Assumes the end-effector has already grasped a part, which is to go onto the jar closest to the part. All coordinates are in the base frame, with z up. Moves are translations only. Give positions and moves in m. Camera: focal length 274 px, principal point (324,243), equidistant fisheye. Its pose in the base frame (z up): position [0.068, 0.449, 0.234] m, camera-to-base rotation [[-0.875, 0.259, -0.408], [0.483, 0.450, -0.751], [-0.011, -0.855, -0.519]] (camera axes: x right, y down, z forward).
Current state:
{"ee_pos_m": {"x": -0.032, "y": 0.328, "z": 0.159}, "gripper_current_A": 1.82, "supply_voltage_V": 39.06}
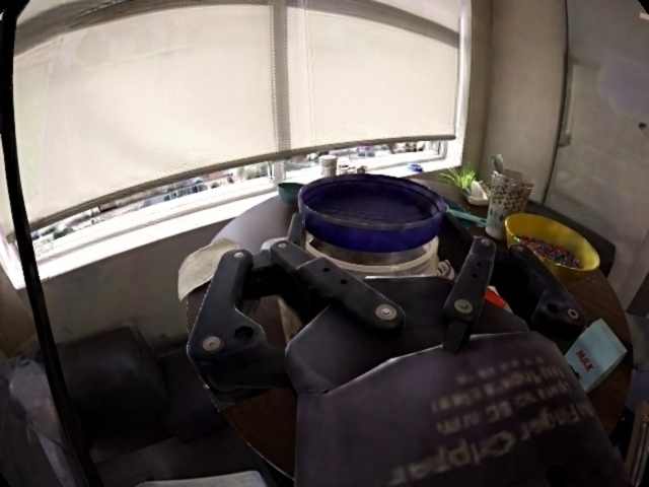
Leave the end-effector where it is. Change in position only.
{"x": 0.000, "y": 0.000, "z": 0.000}
